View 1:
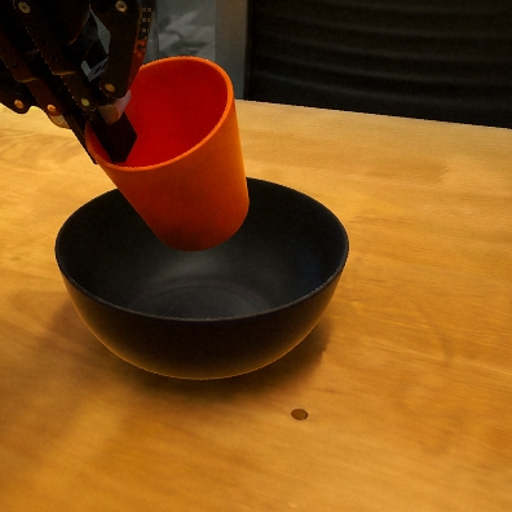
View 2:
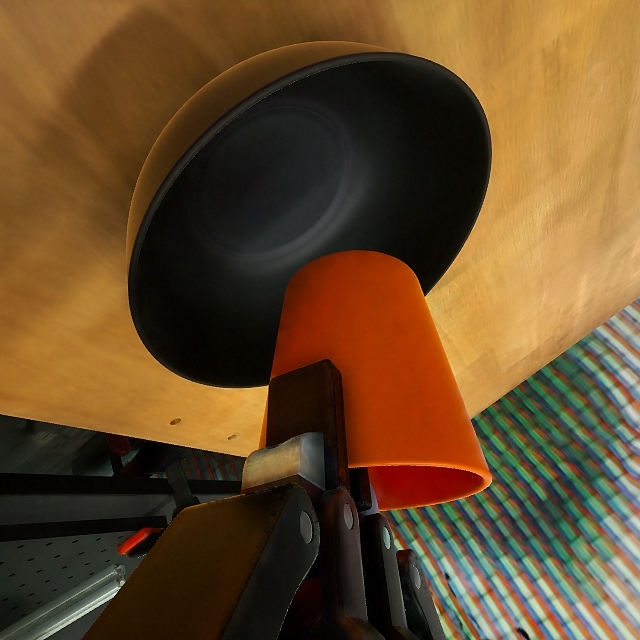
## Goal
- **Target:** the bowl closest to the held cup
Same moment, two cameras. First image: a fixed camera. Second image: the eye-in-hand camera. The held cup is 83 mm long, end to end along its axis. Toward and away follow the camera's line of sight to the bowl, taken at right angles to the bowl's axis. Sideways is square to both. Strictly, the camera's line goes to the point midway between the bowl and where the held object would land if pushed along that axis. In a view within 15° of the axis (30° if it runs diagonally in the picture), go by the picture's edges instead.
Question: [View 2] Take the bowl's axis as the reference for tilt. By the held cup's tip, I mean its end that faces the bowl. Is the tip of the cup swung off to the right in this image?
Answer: Yes.

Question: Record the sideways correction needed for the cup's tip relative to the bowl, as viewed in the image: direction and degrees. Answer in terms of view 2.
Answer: Left, 26°

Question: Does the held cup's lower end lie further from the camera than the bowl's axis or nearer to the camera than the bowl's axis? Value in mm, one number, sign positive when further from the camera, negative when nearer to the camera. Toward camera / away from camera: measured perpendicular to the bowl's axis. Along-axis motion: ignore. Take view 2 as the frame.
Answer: 2

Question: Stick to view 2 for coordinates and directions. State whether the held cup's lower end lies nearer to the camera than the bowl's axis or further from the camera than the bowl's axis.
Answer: Further
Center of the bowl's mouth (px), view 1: (198, 235)
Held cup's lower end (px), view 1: (201, 215)
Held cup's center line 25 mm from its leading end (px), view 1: (189, 187)
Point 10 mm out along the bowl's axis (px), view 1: (198, 220)
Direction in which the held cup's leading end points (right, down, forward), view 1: [0.38, 0.53, 0.76]
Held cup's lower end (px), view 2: (351, 289)
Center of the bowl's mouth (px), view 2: (333, 266)
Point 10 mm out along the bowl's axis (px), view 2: (344, 280)
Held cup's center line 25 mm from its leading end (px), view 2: (355, 339)
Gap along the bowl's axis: 14 mm
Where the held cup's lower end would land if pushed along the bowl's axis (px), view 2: (334, 268)
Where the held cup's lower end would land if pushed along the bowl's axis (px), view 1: (201, 236)
